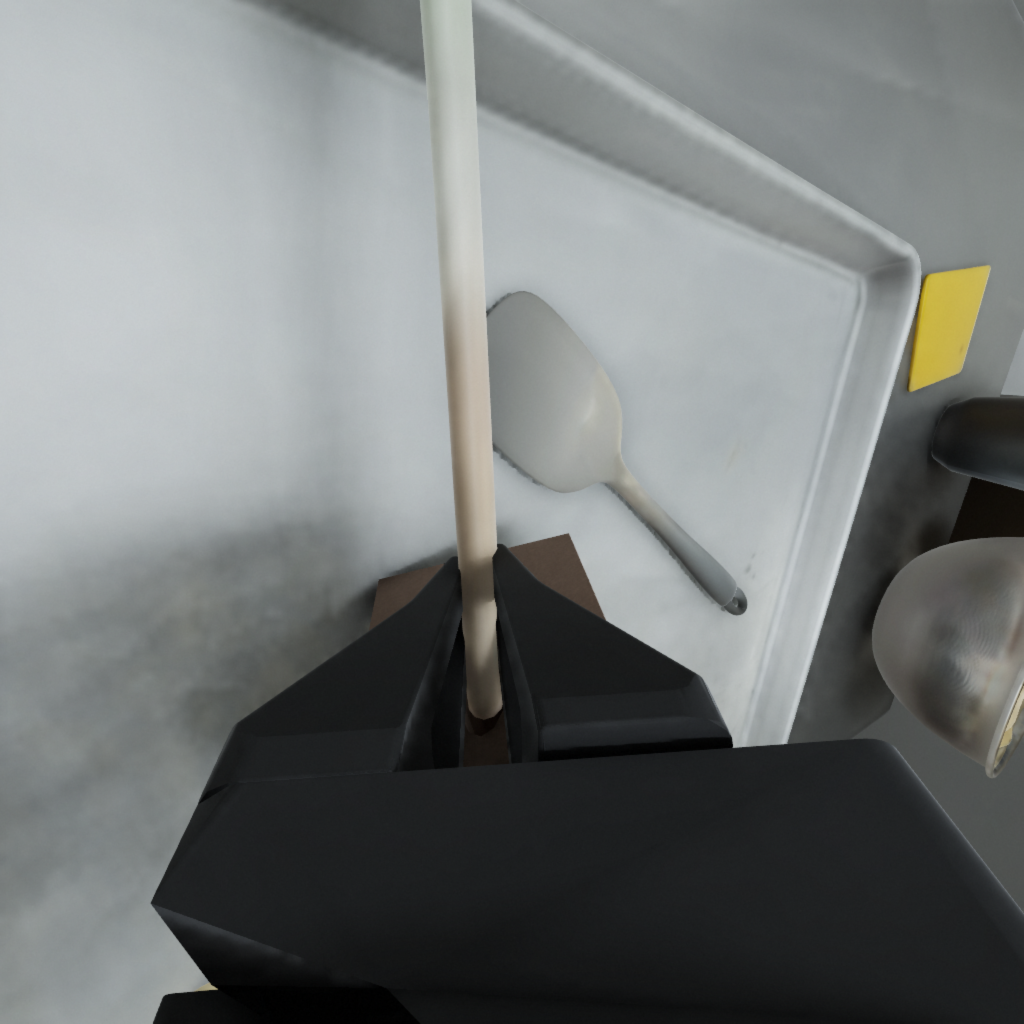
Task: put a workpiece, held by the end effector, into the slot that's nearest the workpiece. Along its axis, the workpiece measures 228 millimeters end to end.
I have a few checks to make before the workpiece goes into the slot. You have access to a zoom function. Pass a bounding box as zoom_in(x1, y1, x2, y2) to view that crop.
zoom_in(150, 340, 680, 870)
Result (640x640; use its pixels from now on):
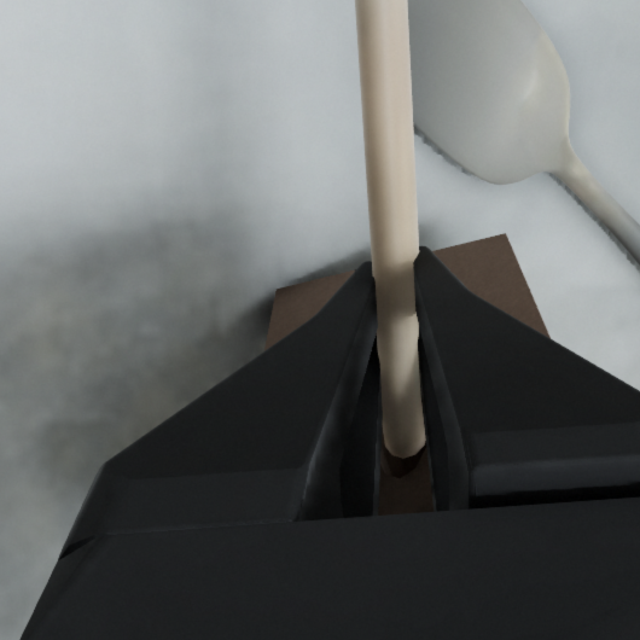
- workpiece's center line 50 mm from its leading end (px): (392, 201)
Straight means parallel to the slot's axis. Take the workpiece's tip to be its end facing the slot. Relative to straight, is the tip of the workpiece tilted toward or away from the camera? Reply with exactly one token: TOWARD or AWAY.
TOWARD
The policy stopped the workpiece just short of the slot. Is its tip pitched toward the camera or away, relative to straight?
Its tip is pitched toward the camera.
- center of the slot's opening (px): (403, 423)
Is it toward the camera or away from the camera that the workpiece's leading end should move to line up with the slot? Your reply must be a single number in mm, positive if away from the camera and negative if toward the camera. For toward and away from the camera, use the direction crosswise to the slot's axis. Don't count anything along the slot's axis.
5.2
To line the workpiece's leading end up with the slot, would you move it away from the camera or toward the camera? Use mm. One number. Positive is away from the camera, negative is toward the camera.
5.2
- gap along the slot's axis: 1.0 mm
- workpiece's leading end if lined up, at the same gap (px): (402, 420)
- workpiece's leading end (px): (406, 438)
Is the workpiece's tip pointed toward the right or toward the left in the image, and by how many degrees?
Toward the left, 13°
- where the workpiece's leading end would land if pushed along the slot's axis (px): (407, 442)
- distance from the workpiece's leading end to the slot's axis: 5.2 mm
